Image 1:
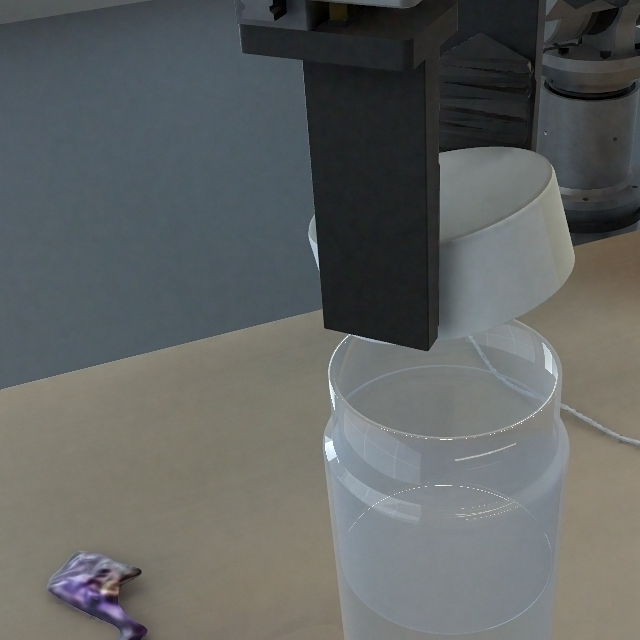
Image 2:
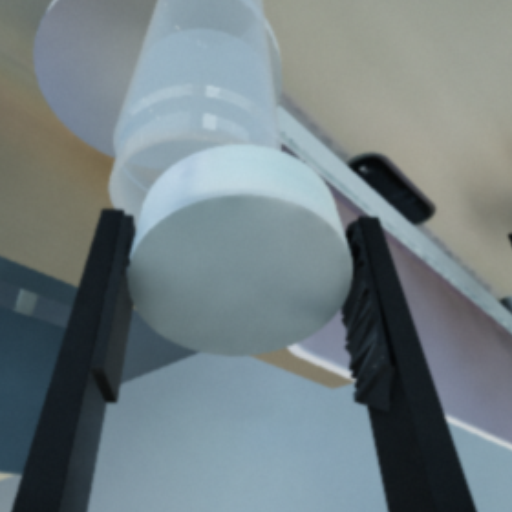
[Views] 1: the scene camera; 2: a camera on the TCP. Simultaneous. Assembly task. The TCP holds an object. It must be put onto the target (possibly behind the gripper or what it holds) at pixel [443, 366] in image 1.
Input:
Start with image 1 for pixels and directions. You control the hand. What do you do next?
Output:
Swing the object's back end 14 degrees to the right and 5 degrees nearer to the camera, pivoting on its leading end. Move the object 2 mm to the left and 17 mm nearer to the camera. Then guide it straight on.

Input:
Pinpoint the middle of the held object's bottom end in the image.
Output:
[451, 281]

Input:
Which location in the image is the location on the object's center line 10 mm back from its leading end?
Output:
[442, 249]

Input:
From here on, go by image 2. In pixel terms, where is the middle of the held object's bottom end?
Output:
[239, 229]

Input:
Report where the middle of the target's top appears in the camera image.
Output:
[194, 197]

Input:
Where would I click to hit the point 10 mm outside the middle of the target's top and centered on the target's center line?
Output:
[192, 218]

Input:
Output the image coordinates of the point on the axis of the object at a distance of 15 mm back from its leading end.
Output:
[240, 259]

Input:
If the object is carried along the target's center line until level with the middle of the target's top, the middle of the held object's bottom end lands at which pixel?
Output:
[238, 192]

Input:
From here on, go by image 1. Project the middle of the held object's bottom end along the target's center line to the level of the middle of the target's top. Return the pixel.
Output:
[450, 331]
